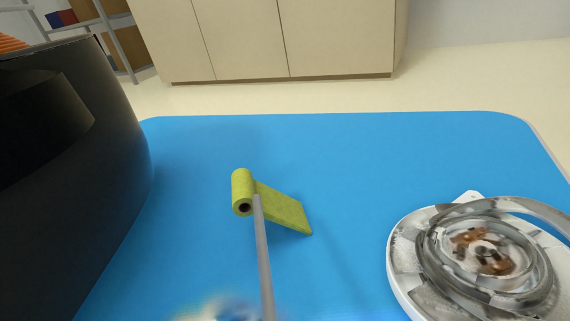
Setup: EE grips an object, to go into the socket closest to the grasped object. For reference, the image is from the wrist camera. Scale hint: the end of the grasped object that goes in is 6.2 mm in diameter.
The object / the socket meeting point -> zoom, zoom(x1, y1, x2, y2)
zoom(200, 150, 300, 250)
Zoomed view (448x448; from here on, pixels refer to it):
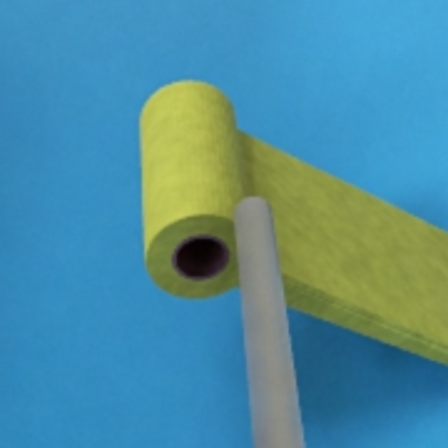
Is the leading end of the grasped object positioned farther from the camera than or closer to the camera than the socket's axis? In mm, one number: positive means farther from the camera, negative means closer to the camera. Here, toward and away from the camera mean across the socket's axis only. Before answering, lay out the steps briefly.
Leading end at (252,211), socket at (200,257)
Gap along the axis ≈ 1.4 mm
Pushed straight in, it lands at (252,206)
Its miss has a component of 43.8 px closer to the camera
Scale that way ≈ 4.92 px/mm
Offset = 43.8 / 4.92 = 8.9 mm
=> -8.9
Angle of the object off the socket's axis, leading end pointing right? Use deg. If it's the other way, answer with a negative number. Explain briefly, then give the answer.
Leading end at (252,211)
30 mm back along its center line: (267,331)
If it were straight, that would be at (274,347)
The difference has a component of 5.6 px left
At about 7.45 px/mm, that's 5.6 / 7.45 = 0.8 mm
Its rear end leans asin(0.8 / 30) = 2° that way, so its leading end points right
=> 2
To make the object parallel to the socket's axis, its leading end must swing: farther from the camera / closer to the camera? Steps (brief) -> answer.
Leading end at (252,211)
30 mm back along its center line: (267,331)
If it were straight, that would be at (274,347)
The difference has a component of 15.9 px closer to the camera
At about 5.45 px/mm, that's 15.9 / 5.45 = 2.9 mm
Its rear end leans asin(2.9 / 30) = 6° that way, so its leading end points farther from the camera
=> closer
